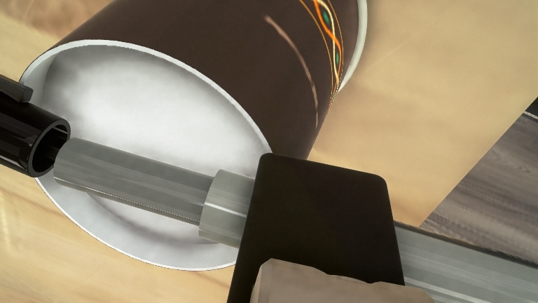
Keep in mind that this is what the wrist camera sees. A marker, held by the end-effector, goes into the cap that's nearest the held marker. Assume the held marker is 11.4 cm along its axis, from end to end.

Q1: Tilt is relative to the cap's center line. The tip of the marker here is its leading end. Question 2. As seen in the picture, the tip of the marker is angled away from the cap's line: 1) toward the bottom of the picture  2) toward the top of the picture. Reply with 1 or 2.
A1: 1
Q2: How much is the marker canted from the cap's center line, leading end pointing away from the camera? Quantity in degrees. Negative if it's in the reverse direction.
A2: 7
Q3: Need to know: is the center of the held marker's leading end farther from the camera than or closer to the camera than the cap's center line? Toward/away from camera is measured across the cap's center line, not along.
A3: closer
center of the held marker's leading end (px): [70, 161]
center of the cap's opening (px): [50, 148]
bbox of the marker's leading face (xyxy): [53, 137, 85, 184]
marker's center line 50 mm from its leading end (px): [339, 240]
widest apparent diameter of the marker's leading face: 50 px
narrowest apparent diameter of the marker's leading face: 27 px
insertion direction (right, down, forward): [-0.91, -0.41, -0.04]
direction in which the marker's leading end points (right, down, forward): [-0.96, -0.27, 0.06]
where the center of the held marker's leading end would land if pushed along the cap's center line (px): [33, 144]
